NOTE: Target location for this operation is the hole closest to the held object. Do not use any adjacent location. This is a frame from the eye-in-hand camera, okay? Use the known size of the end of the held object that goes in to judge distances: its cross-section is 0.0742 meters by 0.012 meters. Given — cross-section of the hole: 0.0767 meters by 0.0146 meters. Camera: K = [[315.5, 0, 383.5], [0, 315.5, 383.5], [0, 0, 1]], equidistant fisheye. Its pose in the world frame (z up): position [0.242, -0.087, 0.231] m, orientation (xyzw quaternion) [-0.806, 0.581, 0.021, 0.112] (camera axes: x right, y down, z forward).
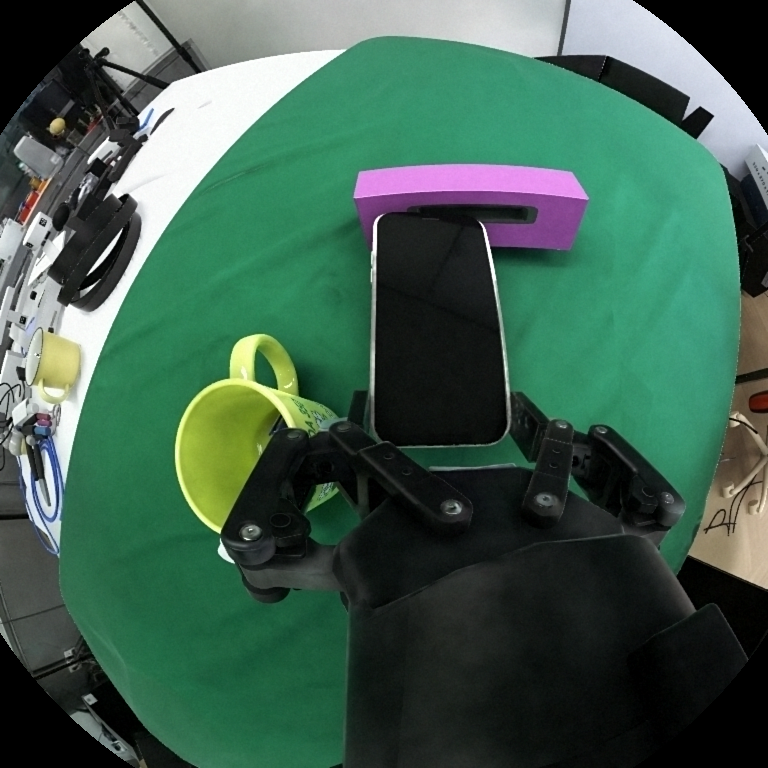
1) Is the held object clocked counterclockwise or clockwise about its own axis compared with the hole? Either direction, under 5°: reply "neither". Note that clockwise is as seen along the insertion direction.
Clockwise

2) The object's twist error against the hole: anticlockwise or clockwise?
The twist error is clockwise.

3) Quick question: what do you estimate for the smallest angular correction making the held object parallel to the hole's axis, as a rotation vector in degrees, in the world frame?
[-3, 8, -1]

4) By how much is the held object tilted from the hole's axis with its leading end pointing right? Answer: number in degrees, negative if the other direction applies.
0

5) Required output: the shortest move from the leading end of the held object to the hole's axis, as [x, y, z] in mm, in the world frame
[9.8, -29.1, 0.7]

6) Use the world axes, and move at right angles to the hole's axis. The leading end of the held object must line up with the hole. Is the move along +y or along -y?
-y

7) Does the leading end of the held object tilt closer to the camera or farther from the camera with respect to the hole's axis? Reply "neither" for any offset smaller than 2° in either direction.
Closer

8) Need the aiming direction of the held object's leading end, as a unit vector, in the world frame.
[0.94, 0.33, -0.07]

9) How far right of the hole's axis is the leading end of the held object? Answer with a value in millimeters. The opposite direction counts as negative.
-30.6

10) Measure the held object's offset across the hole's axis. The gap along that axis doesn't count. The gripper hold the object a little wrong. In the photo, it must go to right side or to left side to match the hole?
Right side
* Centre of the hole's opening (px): (473, 213)
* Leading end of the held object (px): (429, 216)
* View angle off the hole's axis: 38°
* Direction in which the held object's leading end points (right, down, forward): [0.01, -0.97, 0.23]
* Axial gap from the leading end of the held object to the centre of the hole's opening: 2.0 mm
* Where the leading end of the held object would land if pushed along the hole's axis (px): (429, 215)
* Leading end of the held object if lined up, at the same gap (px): (474, 215)
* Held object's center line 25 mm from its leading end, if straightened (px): (430, 240)
